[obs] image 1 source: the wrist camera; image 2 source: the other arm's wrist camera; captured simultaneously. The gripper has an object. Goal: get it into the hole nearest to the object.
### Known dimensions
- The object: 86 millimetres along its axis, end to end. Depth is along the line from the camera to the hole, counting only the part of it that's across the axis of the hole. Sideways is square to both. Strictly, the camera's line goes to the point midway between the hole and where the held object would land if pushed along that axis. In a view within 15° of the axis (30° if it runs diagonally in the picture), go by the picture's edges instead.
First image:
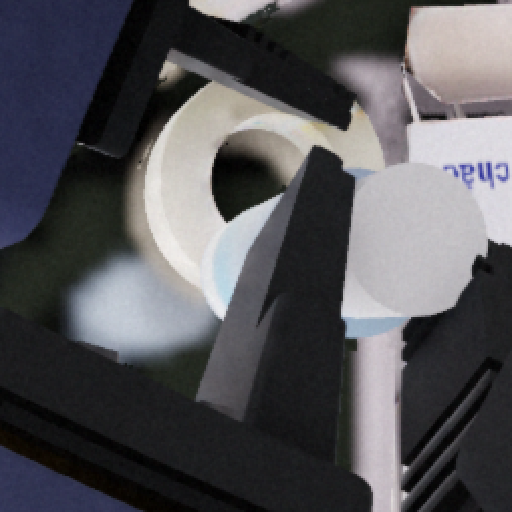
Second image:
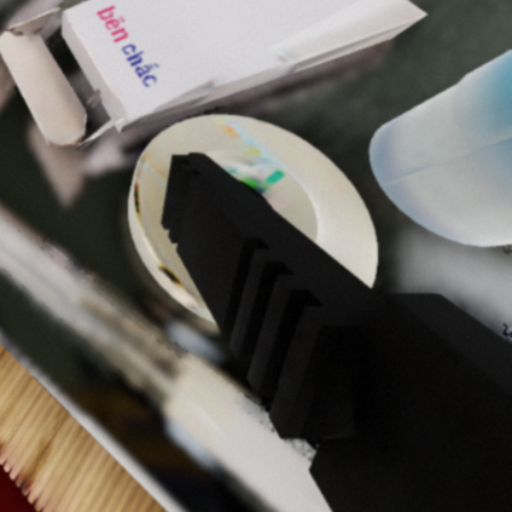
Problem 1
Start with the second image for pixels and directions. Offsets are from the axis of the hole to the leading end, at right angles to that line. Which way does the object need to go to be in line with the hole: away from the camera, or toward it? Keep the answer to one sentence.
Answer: It needs to go toward the camera.
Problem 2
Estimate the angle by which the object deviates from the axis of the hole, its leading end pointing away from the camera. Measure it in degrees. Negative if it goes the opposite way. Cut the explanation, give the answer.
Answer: -1
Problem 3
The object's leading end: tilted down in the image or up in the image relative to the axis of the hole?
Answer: up
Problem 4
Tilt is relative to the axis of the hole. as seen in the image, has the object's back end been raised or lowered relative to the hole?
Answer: it's been lowered.
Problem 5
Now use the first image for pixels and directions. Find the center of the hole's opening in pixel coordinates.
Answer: (275, 179)
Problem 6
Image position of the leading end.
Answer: (257, 274)
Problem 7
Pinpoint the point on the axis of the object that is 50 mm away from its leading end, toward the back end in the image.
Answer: (329, 257)
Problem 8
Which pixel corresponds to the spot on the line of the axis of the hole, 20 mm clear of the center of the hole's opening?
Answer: (306, 163)
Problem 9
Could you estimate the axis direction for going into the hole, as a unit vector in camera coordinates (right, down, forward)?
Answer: [-0.34, 0.11, 0.93]
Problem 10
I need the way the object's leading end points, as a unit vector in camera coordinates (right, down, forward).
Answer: [-0.27, 0.09, 0.96]
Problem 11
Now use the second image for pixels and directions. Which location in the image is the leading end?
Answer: (445, 175)
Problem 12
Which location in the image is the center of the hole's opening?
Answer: (245, 204)
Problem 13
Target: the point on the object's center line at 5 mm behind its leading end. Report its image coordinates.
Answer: (477, 165)
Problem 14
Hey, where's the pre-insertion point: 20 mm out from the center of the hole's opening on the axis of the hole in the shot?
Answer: (286, 171)
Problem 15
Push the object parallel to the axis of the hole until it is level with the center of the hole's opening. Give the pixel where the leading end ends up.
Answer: (360, 210)
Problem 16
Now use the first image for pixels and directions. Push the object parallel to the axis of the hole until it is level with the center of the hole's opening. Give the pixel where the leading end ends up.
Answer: (228, 281)
